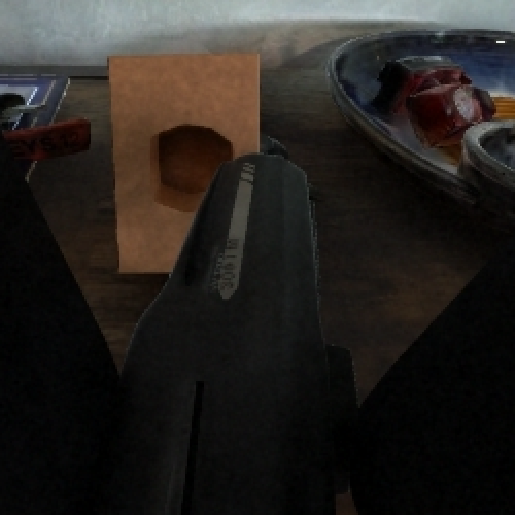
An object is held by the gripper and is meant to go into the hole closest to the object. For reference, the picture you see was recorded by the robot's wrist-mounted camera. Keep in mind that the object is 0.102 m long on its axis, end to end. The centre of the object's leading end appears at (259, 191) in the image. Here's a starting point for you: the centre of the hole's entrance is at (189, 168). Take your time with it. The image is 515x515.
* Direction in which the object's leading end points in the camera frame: [0.16, -0.46, 0.87]
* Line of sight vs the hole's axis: 12°
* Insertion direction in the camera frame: [0.02, -0.17, 0.99]
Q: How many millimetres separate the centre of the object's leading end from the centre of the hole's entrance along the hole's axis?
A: Hard to tell from nearly end-on: roughly 17 to 35 mm. A side view would settle it.
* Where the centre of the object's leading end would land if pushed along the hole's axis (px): (252, 173)
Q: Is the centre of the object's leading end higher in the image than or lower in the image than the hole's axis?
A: Lower
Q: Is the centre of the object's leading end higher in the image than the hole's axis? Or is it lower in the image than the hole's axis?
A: Lower
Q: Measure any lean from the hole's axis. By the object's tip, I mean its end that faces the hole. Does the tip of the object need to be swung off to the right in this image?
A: No.
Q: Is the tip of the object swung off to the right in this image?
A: Yes.
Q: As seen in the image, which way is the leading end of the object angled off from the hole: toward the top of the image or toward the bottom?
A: top
